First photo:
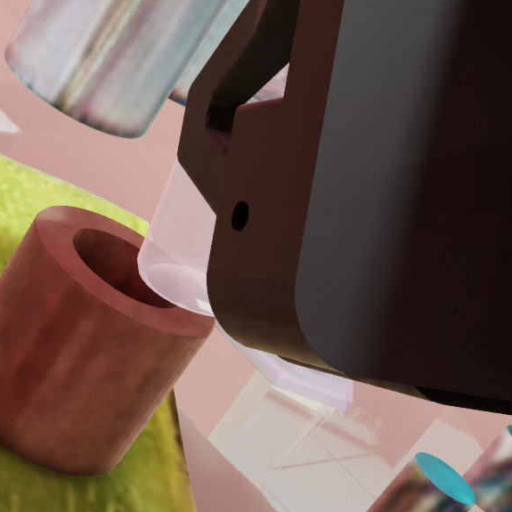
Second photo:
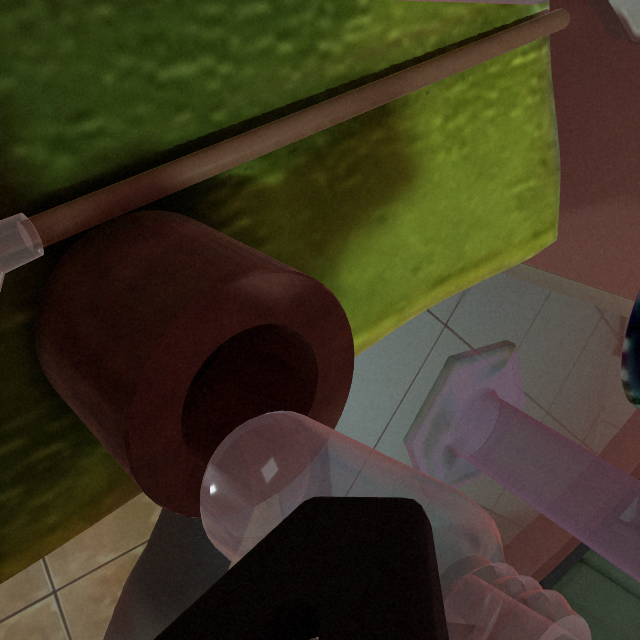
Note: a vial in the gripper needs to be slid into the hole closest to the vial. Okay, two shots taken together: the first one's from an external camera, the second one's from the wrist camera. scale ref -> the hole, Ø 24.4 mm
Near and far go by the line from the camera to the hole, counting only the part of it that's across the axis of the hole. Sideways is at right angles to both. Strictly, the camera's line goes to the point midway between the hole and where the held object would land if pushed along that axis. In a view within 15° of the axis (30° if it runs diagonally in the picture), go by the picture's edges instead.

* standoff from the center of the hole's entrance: 3.5 mm
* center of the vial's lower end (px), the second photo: [262, 480]
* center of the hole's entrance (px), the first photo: [127, 267]
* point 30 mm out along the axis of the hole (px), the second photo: [394, 507]
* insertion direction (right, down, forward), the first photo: [-0.50, 0.79, 0.36]
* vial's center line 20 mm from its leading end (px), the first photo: [229, 196]
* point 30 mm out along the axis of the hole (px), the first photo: [211, 139]
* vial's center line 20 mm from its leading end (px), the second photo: [343, 535]
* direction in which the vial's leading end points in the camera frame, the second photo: [-0.59, -0.17, 0.79]
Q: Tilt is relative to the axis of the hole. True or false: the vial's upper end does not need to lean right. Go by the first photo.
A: false
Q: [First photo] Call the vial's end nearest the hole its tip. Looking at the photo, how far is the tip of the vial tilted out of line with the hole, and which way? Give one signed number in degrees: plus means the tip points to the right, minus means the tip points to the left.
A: 11°
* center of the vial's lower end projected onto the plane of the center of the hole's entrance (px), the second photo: [249, 469]
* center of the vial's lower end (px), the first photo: [190, 288]
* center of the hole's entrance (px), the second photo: [254, 400]
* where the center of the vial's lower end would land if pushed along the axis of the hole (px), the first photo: [180, 302]
